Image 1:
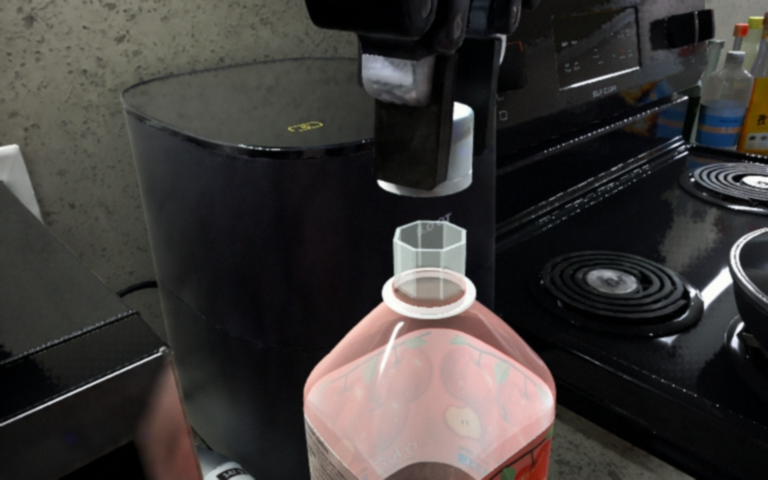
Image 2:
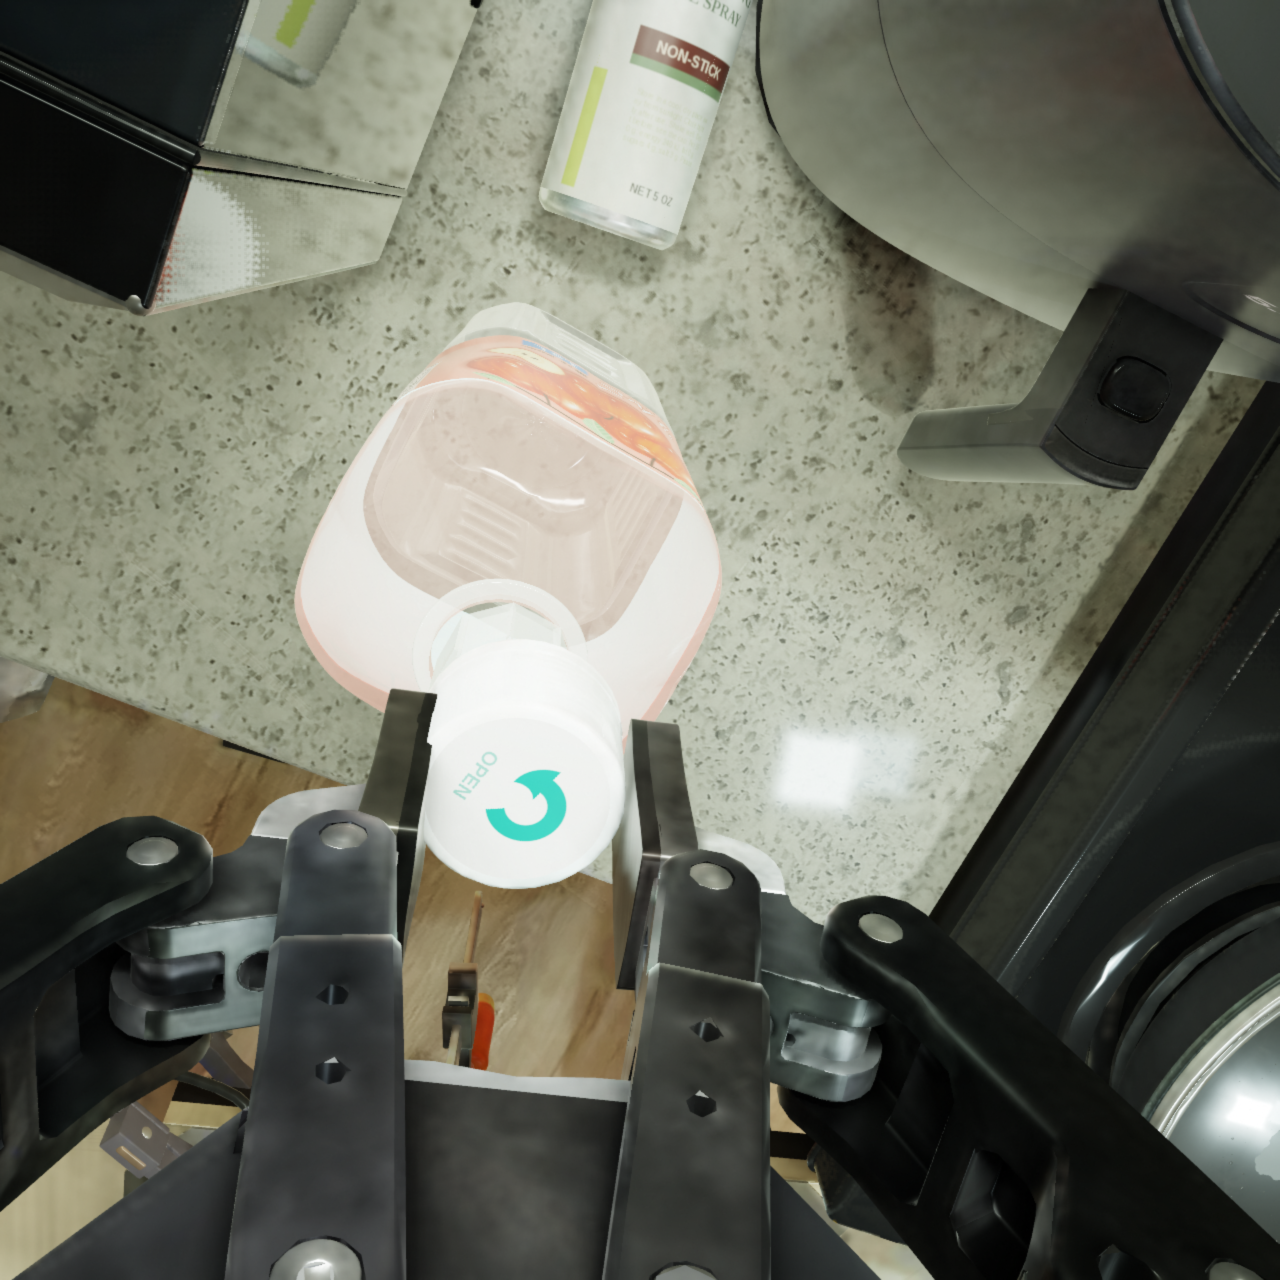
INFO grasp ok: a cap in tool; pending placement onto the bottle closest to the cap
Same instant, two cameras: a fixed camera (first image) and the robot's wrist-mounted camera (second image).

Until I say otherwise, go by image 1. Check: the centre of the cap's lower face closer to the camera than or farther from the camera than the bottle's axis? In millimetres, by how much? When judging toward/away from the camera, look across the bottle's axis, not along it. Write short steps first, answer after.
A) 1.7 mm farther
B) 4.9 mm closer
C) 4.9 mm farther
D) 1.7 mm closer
Image 1: leading end at [424, 180], bottle at [430, 235]
Image 2: leading end at [522, 728], bottle at [502, 705]
Let g be the gap along the axis, d the offset away from image 1's camera, and s the offset to the right in image 1
s ≈ -2.0 mm
In image 1 it looks 17.8 mm out along the axis: 0.91 g + 0.42 d = 17.8
In image 2 it looks 3.5 mm across the axis (right is positive): 0.9 d + 0.44 s = 3.5
Solving: g = 17.3 mm, d = 4.9 mm
=> C
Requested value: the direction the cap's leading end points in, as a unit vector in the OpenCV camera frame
[0.02, 0.90, 0.44]
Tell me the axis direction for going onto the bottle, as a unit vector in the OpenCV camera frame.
[0.03, 0.90, 0.43]
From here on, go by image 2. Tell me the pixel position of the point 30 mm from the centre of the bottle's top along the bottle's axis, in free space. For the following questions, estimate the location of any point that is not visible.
[492, 786]
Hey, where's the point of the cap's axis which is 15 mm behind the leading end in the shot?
[518, 773]
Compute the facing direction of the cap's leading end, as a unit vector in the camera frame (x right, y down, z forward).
[-0.06, -0.36, 0.93]
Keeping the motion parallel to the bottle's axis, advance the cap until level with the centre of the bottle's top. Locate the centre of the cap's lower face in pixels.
[525, 686]
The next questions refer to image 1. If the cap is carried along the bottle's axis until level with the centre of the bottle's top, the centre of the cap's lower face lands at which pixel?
[424, 228]
